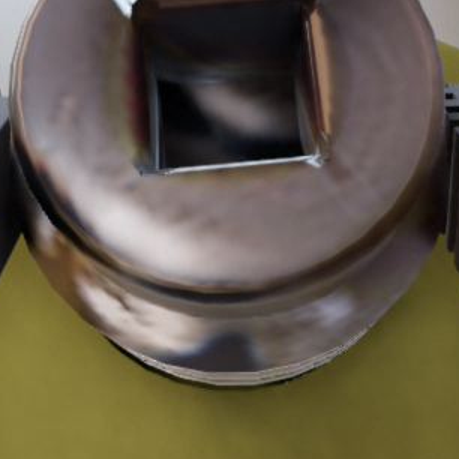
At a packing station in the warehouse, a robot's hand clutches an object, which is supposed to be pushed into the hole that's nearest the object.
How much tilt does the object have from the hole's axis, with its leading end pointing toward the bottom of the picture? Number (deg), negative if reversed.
1.5
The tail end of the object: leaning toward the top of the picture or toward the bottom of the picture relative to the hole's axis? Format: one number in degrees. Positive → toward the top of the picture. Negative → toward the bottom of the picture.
1.5
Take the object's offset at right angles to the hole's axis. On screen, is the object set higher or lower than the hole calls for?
lower
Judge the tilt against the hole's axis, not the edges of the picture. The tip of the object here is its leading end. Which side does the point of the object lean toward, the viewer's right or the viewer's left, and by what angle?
The viewer's right, 3.5°
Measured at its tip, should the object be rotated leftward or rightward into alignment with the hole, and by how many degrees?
Leftward, 3.5°
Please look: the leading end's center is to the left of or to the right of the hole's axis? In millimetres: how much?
0 mm
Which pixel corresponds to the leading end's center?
(237, 203)
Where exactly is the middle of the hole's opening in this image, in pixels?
(233, 214)
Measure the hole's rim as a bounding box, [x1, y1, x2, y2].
[56, 50, 404, 390]
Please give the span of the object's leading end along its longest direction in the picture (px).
362
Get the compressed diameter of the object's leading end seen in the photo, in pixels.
347
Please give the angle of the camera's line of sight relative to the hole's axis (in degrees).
12.7
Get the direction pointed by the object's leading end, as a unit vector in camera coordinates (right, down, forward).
[-0.03, 0.22, 0.98]
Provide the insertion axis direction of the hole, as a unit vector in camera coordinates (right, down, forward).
[-0.10, 0.19, 0.98]
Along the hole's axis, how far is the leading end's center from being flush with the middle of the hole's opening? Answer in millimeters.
Unclear from nearly end-on: roughly 2 to 15 mm. A side view would help.
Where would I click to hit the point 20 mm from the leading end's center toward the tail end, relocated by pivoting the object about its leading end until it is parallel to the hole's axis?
(245, 156)
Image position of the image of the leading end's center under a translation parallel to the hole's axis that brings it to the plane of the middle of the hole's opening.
(234, 220)
